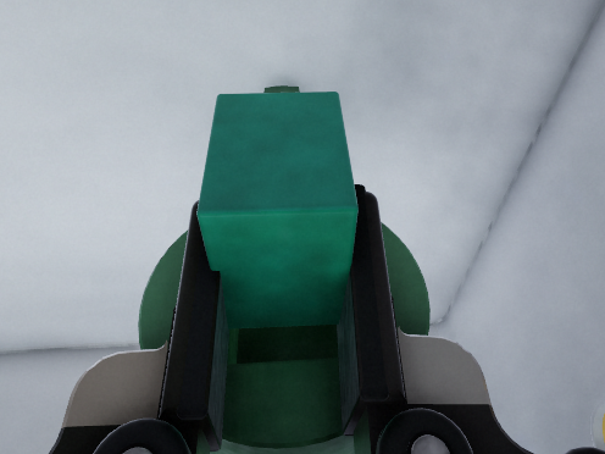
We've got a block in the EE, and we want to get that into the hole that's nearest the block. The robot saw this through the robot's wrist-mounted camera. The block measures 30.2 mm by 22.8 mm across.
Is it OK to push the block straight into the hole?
Yes. It's lined up and straight, so slide it straight in.
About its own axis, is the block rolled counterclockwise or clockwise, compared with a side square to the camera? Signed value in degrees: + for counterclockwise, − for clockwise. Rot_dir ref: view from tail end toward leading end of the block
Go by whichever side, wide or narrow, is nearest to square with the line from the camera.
-2
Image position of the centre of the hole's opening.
[285, 290]
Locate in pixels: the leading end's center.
[284, 262]
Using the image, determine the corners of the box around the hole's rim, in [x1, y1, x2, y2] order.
[222, 232, 350, 364]
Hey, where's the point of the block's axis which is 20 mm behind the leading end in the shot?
[281, 196]
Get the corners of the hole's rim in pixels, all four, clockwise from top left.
[233, 237], [335, 232], [350, 357], [222, 364]
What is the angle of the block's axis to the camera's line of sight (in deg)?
36
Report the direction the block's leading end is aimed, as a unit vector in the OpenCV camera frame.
[-0.01, 0.72, 0.70]
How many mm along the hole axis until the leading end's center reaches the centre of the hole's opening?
9.1 mm
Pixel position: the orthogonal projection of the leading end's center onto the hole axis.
[283, 265]
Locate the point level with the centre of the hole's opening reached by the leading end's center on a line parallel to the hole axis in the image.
[286, 287]
